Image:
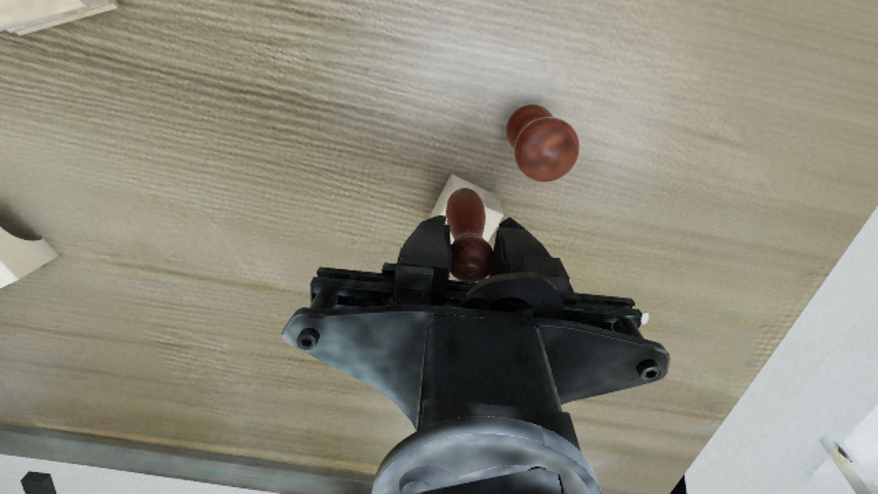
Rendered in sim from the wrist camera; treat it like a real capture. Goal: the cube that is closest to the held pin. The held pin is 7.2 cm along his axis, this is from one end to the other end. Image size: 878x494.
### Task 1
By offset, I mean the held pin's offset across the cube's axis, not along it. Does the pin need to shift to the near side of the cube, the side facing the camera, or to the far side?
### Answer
far
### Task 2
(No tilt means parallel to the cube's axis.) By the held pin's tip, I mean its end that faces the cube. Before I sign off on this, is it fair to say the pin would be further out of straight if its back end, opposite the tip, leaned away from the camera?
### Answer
No
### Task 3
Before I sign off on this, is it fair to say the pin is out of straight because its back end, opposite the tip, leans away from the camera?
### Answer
No
